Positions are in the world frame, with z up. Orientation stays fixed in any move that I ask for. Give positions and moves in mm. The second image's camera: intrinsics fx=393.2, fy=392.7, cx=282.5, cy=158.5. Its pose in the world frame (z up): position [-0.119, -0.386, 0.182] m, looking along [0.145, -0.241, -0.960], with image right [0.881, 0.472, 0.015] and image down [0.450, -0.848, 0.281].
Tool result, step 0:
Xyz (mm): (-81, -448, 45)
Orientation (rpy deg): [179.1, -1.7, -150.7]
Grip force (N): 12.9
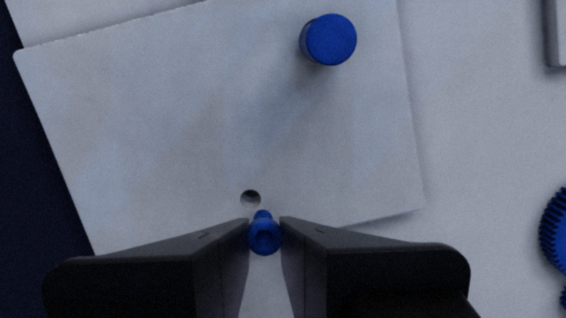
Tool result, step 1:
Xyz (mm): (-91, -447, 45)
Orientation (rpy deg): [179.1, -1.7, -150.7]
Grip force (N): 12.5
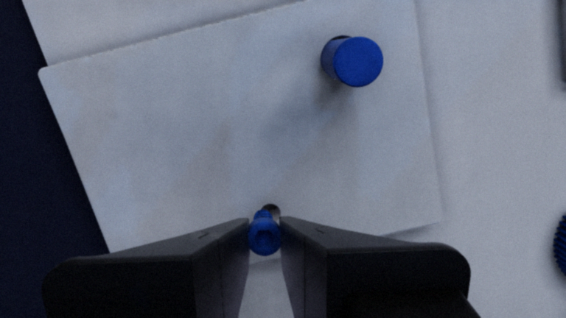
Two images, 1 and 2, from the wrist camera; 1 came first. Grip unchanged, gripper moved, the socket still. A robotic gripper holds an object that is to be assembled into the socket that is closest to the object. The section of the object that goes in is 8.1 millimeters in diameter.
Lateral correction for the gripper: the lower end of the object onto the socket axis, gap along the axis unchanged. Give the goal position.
(-88, -447, 45)
